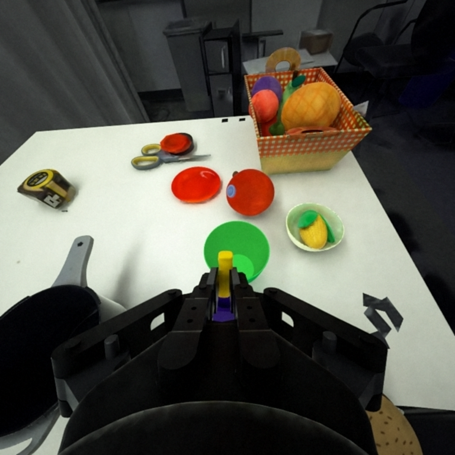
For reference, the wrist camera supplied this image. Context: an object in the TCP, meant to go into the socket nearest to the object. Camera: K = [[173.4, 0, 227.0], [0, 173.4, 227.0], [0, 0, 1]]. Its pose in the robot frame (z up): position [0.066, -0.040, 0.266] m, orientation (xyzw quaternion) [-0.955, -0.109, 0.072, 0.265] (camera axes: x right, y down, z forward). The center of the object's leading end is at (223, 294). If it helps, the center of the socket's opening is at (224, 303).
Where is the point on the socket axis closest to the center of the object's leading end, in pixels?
(225, 294)
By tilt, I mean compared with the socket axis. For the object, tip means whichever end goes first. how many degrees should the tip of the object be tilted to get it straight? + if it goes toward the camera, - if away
+5.1°
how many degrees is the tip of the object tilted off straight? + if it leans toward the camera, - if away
-5.1°
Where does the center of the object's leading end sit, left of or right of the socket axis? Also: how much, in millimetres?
1.5 mm left
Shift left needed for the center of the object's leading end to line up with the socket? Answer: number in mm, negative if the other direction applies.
-1.5
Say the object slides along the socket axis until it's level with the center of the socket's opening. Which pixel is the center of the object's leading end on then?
(223, 303)
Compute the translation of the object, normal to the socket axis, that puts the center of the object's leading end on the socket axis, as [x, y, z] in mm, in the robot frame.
[1.5, 0.3, -0.2]
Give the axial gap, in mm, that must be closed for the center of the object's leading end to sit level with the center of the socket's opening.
13.3 mm
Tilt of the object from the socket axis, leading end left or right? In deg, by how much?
1.4° right
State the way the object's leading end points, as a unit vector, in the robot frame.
[0.01, -0.46, -0.89]
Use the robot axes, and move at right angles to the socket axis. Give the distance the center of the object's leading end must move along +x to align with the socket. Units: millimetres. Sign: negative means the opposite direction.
1.5
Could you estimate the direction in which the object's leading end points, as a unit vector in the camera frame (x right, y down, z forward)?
[-0.04, 0.85, 0.53]
